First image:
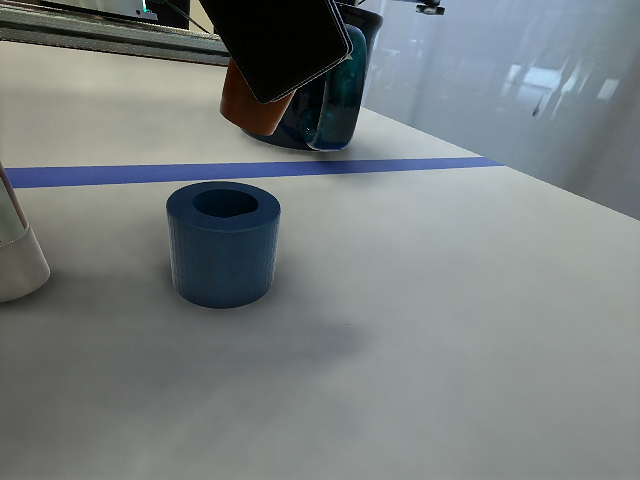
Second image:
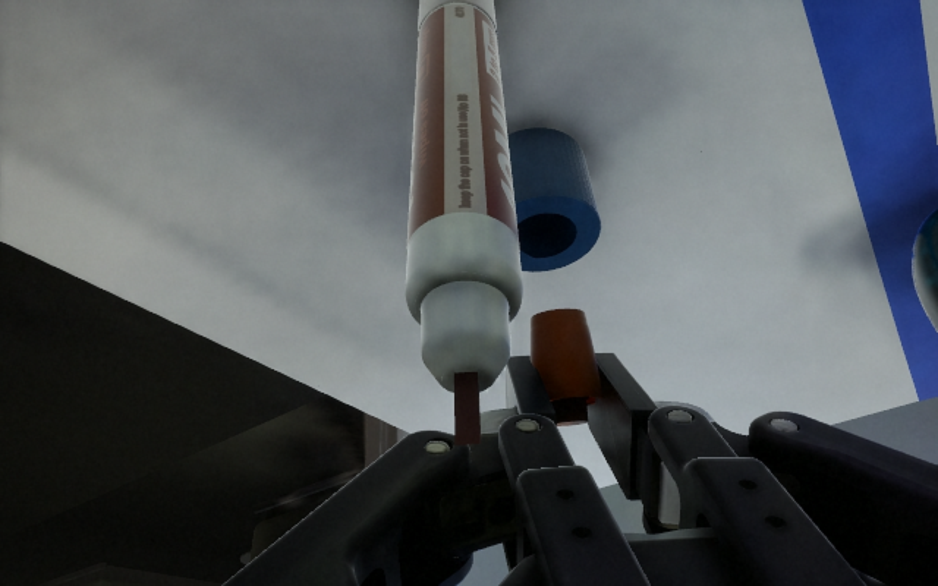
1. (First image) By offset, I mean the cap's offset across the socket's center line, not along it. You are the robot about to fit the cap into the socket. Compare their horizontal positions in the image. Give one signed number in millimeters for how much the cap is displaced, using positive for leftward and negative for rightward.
-4.9 mm

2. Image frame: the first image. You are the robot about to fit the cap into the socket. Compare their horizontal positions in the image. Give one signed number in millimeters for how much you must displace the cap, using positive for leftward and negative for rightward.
+4.9 mm

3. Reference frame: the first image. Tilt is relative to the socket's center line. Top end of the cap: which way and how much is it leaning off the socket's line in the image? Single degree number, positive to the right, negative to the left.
17.1°

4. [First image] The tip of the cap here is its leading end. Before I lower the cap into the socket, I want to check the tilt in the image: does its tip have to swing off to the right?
Yes

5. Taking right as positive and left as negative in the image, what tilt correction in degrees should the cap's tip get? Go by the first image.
17.1°

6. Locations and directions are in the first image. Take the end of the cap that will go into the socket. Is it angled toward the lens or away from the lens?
Away from the lens

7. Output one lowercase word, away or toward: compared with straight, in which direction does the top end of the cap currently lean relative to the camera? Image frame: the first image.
toward

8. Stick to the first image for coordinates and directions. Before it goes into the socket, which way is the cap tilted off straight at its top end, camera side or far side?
Camera side
